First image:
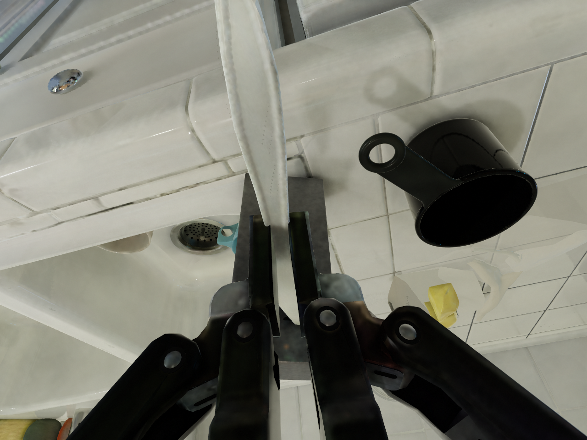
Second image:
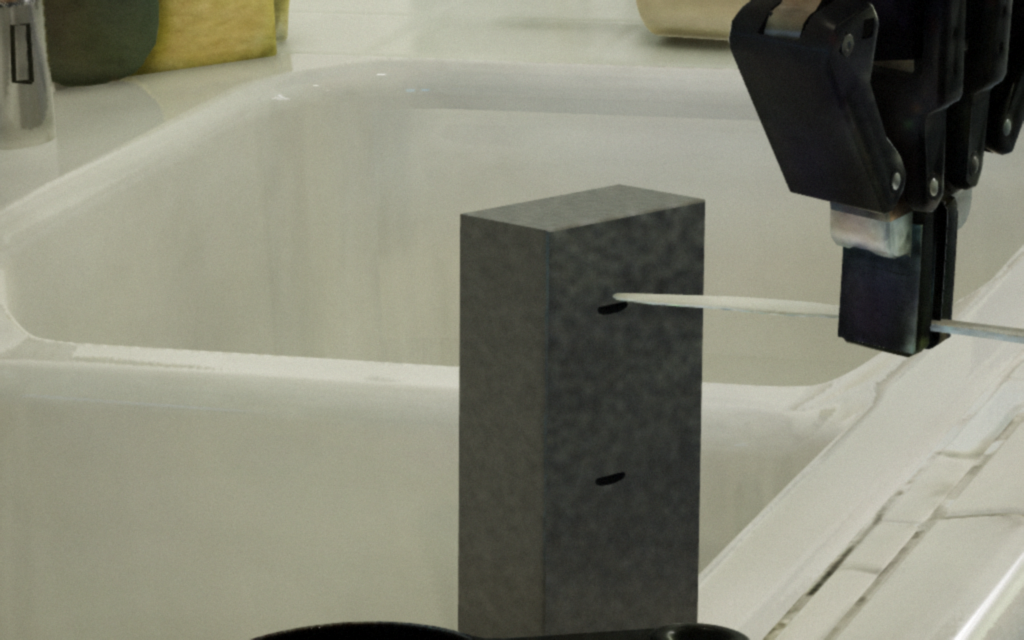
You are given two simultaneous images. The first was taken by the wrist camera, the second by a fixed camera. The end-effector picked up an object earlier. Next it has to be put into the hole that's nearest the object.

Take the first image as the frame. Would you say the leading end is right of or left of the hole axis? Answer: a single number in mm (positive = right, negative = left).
+4.1
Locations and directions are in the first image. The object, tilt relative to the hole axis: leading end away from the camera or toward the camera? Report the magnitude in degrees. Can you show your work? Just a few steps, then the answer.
Leading end at (299,324)
50 mm back along its center line: (291,278)
If it were straight, that would be at (313,276)
The difference has a component of 6.8 px toward the camera
At about 1.99 px/mm, that's 6.8 / 1.99 = 3.4 mm
Its back end leans asin(3.4 / 50) = 4° that way, so its leading end points away from the camera
Final answer: 4° away
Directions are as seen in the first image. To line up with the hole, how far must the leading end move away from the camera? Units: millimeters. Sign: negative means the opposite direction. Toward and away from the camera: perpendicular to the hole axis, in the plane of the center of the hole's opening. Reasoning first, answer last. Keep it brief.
The first image: leading end at (299,324), hole at (293,318)
The second image: leading end at (613,295), hole at (612,308)
Let g be the gap along the axis, d the offset away from the first image's camera, and s the offset to the right in the first image
s ≈ 4.1 mm
In the first image it looks -2.0 mm out along the axis: 0.42 g + 0.91 d - 0.02 s = -2.0
In the second image it looks -0.6 mm out along the axis: 0.75 g + 0.01 d - 0.66 s = -0.6
Solving: g = 2.9 mm, d = -3.4 mm
Final answer: +3.4
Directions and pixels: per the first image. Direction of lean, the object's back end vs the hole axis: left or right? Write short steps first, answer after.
Leading end at (299,324)
50 mm back along its center line: (291,278)
If it were straight, that would be at (313,276)
The difference has a component of 20.9 px left
At about 2.32 px/mm, that's 20.9 / 2.32 = 9.0 mm
Its back end leans asin(9.0 / 50) = 10° that way, so its leading end points right
Final answer: Left
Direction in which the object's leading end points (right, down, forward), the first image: [0.08, 0.63, 0.77]
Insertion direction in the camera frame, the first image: [-0.11, 0.64, 0.76]
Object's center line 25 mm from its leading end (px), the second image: (698,305)
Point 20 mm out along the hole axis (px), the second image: (671,320)
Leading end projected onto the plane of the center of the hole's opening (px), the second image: (604,293)
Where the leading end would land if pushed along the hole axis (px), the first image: (298,326)
